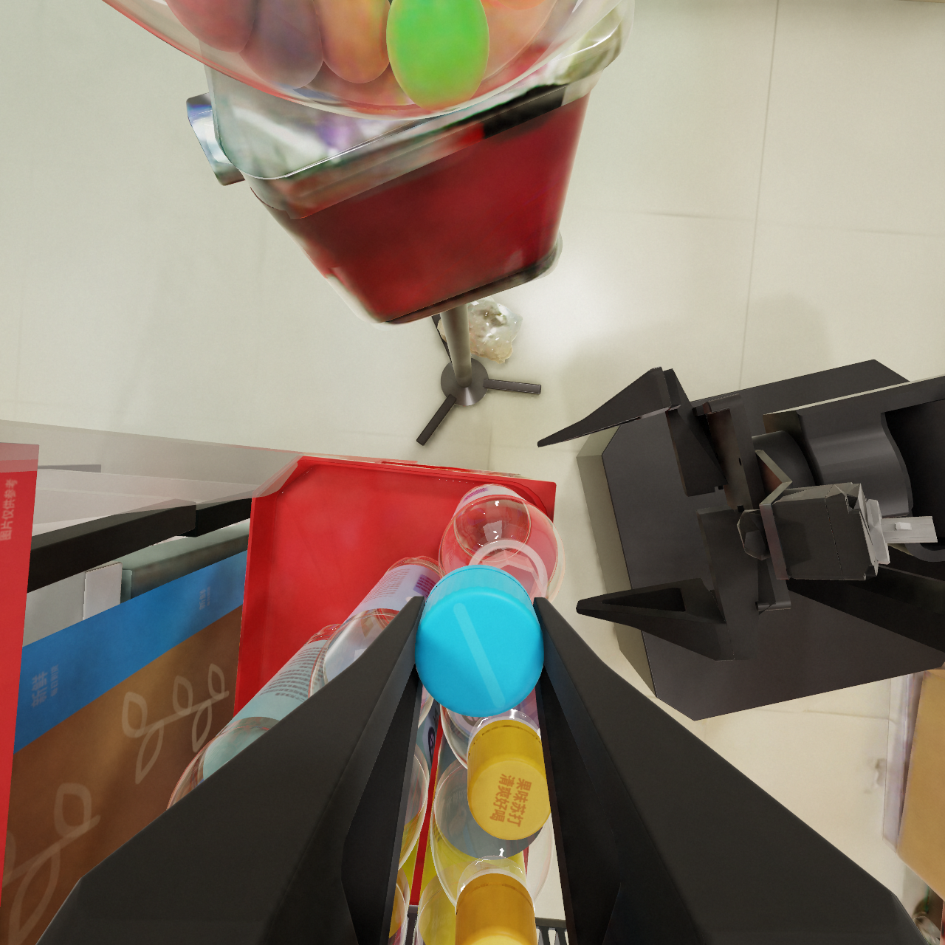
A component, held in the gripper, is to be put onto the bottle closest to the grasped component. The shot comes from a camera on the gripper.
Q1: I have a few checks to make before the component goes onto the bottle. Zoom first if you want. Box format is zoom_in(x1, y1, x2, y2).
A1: zoom_in(380, 490, 600, 710)
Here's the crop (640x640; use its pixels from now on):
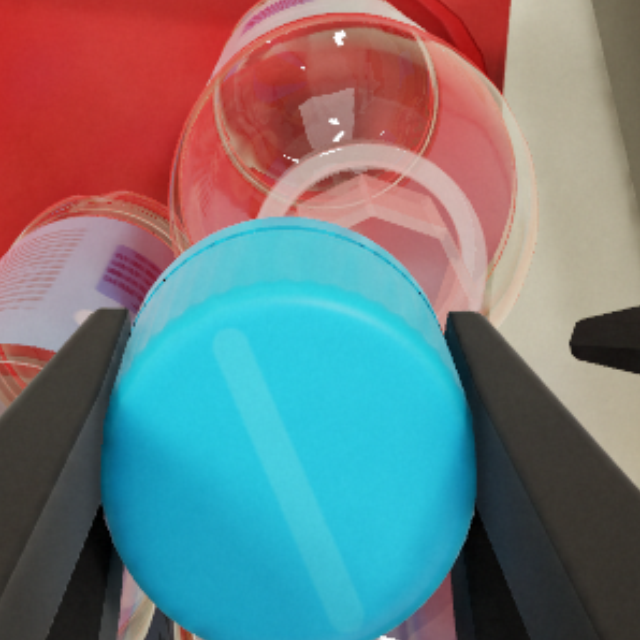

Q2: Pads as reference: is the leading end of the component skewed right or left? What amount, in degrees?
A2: 0°

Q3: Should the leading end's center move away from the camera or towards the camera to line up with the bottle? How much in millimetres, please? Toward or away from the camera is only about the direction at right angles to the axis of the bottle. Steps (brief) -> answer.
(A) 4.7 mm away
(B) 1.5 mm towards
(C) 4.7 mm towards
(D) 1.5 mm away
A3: Leading end at (286, 378), bottle at (378, 306)
Gap along the axis ≈ 31.7 mm
Pushed straight on, it lands at (285, 278)
Its miss has a component of 40.2 px towards the camera
Scale that way ≈ 8.5 px/mm
Offset = 40.2 / 8.5 = 4.7 mm
=> A

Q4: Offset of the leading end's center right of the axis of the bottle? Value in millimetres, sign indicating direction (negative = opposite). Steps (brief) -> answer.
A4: Leading end at (286, 378), bottle at (378, 306)
Gap along the axis ≈ 31.7 mm
Pushed straight on, it lands at (285, 278)
Its miss has a component of 88.1 px left
Scale that way ≈ 8.54 px/mm
Offset = 88.1 / 8.54 = 10.3 mm
=> -10.3

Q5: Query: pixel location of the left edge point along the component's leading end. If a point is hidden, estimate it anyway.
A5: (125, 399)

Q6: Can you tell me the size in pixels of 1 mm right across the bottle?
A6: 8.5

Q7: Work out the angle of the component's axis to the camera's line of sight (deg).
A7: 20°

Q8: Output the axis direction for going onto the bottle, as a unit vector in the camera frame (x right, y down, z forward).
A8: [0.01, -0.02, 1.00]

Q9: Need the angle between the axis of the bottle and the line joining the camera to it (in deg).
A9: 18°

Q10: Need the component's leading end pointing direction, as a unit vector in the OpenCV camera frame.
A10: [0.01, -0.02, 1.00]

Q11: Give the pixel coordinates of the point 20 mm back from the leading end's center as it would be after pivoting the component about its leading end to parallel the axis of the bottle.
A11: (286, 477)

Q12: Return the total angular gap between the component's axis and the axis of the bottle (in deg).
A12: 0°
